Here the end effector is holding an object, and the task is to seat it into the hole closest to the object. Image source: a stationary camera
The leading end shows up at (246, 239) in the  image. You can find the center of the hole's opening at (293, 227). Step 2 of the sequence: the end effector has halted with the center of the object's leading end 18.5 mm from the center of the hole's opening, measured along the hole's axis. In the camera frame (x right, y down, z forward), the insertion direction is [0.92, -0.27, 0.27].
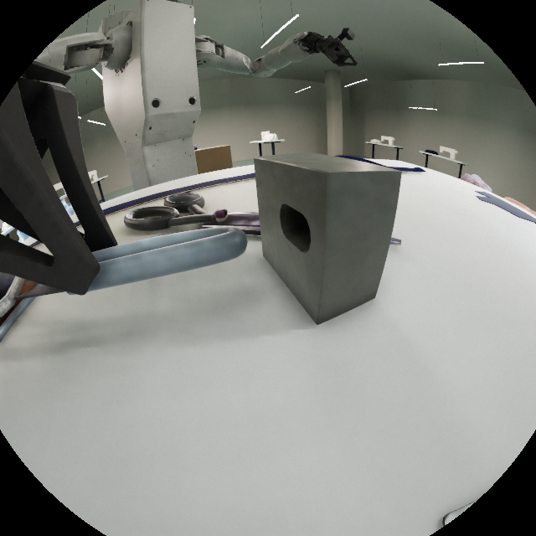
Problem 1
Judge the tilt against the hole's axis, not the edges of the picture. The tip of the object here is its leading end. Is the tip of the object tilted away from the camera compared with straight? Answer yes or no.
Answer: no
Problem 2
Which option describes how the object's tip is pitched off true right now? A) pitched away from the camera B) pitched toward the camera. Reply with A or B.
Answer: B
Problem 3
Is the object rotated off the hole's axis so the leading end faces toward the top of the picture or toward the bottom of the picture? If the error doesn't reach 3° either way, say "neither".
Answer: Down
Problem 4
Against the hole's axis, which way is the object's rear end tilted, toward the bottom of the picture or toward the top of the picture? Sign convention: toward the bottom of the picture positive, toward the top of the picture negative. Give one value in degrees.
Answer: -5
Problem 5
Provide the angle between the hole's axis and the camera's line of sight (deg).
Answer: 65
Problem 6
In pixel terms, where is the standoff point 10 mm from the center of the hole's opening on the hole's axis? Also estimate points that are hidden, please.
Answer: (269, 233)
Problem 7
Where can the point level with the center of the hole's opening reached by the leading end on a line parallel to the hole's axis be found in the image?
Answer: (293, 228)
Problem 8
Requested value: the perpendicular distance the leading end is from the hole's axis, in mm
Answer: 0.6
